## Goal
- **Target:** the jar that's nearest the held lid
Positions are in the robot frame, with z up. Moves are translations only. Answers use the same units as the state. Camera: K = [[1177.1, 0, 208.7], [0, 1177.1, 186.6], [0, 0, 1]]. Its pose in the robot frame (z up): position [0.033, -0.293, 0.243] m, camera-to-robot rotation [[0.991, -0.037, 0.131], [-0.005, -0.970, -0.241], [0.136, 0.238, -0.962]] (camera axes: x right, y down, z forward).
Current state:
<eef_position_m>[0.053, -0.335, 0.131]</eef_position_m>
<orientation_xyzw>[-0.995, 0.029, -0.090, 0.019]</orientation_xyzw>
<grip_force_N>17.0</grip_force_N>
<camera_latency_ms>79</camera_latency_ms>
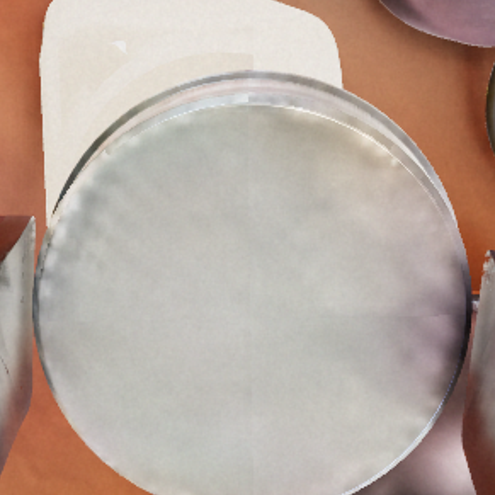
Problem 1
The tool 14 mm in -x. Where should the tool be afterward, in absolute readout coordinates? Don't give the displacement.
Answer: [0.039, -0.335, 0.131]
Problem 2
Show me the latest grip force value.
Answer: 17.0 N
